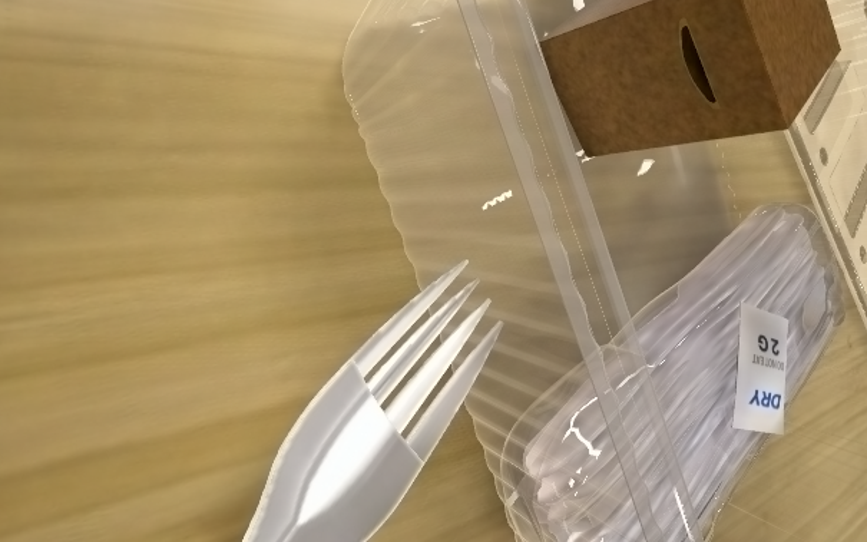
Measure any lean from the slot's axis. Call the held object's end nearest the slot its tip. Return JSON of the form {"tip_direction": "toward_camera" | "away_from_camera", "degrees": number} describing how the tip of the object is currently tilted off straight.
{"tip_direction": "away_from_camera", "degrees": 7}

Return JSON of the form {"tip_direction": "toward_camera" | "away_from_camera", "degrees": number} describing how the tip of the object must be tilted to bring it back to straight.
{"tip_direction": "toward_camera", "degrees": 7}

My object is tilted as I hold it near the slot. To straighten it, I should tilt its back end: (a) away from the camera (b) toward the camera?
a

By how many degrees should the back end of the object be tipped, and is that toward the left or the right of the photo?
3°, toward the left.

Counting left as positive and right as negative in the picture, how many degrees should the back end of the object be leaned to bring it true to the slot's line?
3°
